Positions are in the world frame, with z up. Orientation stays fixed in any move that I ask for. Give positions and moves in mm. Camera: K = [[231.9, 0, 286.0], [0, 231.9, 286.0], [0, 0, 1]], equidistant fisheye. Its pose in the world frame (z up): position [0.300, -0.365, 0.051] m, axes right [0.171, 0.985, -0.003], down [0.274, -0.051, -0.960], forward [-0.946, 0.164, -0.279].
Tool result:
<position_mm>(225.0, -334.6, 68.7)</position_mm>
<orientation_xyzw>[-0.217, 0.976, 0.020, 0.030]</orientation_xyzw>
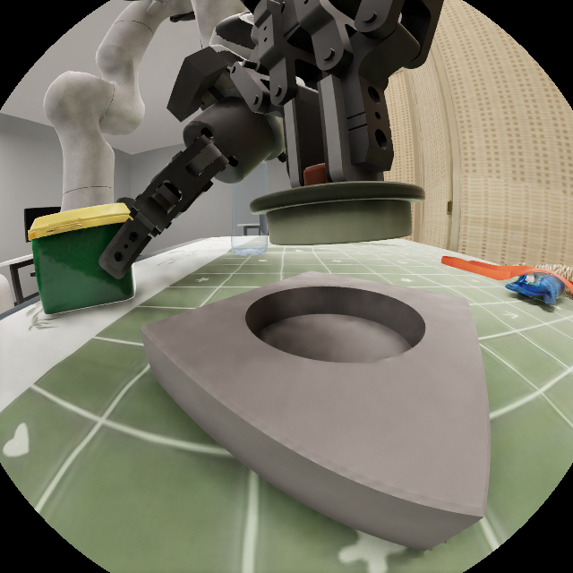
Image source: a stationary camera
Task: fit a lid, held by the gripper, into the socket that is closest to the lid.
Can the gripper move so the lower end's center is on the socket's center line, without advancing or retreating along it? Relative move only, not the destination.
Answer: (4.8, -2.2, 0.0)

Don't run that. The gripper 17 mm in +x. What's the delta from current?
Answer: (17.0, 0.0, 0.0)
